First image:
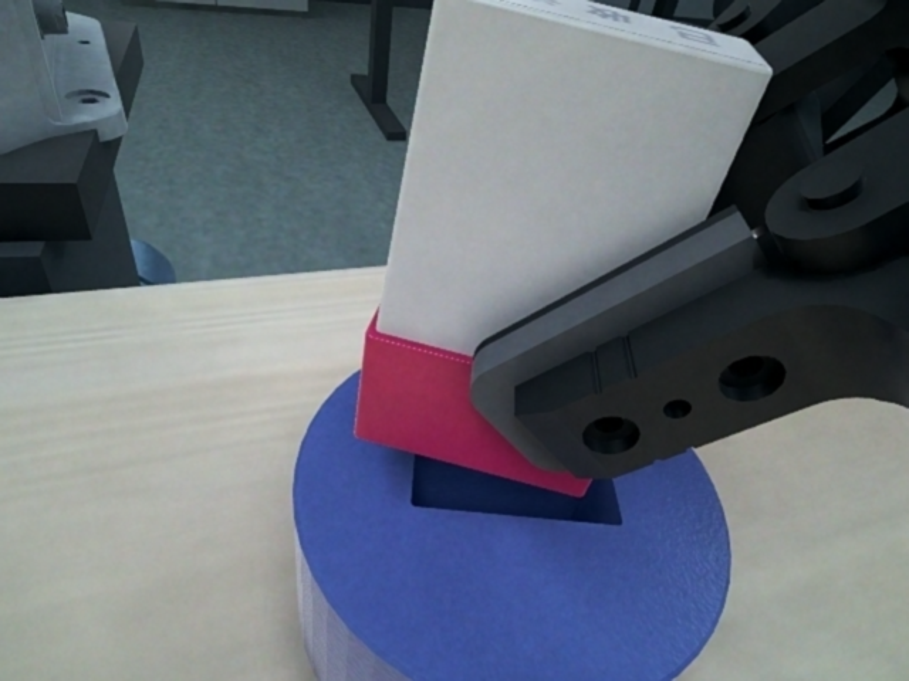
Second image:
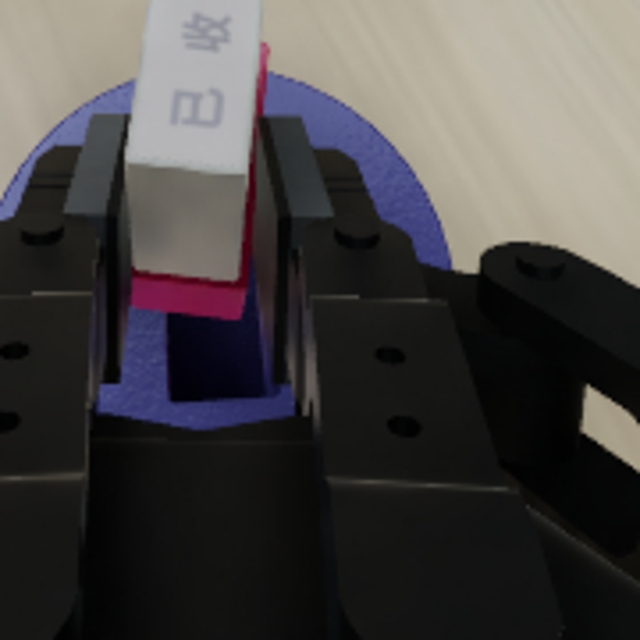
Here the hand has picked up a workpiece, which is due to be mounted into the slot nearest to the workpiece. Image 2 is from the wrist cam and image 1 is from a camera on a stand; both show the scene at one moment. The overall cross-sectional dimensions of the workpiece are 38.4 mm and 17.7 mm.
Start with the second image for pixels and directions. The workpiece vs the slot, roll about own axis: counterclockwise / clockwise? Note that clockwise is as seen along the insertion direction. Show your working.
Across its leading end, its midline runs from [145, 190] to [251, 202]
Matched to the slot, that would run from [145, 199] to [251, 193]
So it's rolled about 10° clockwise
So: Clockwise
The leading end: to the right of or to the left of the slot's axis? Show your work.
Leading end at [198, 196], slot at [216, 280]
Gap along the axis ≈ 14.7 mm
Pushed straight in, it lands at [198, 223]
Its miss has a component of 20.1 px left
Scale that way ≈ 5.69 px/mm
Offset = 20.1 / 5.69 = 3.5 mm
So: Left
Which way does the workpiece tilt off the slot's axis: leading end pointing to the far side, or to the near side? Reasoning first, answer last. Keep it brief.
If it were straight, the workpiece would be seen about 19° from end-on
It's seen about 17° from end-on
Its rear end leans 19 - 17 = 2° to the near side, so its leading end points to the far side
So: Far side
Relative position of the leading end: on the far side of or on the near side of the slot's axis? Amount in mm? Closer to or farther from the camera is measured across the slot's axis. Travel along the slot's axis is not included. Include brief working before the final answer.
The second image: leading end at [198, 196], slot at [216, 280]
The first image: leading end at [475, 428], slot at [515, 474]
Let g be the gap along the axis, d the offset away from the second image's camera, and s the offset to the right in the second image
s ≈ -3.5 mm
In the second image it looks 13.2 mm out along the axis: 0.25 g + 0.97 d + 0.04 s = 13.2
In the first image it looks 4.9 mm out along the axis: 0.63 g - 0.18 d + 0.75 s = 4.9
Solving: g = 14.8 mm, d = 9.9 mm
So: Far side, 9.9 mm
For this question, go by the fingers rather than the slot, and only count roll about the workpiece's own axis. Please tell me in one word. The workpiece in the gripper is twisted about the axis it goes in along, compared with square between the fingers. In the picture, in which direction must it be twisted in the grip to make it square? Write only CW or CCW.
CCW
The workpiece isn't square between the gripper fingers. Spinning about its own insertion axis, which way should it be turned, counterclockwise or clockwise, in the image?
counterclockwise
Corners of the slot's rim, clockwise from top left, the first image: [416, 427], [605, 446], [623, 526], [410, 506]
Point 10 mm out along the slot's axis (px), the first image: [526, 440]
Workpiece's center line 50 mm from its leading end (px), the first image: [560, 153]
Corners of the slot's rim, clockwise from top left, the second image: [157, 175], [259, 169], [281, 396], [168, 403]
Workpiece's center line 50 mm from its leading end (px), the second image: [201, 79]
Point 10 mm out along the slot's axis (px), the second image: [217, 264]
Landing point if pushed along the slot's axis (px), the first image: [462, 479]
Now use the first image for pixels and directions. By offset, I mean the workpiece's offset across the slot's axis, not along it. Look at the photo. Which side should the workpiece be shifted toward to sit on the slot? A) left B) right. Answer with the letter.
B
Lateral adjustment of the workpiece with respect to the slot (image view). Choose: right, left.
Right
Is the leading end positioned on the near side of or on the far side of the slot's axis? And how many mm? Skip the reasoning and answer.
Near side, 5.1 mm
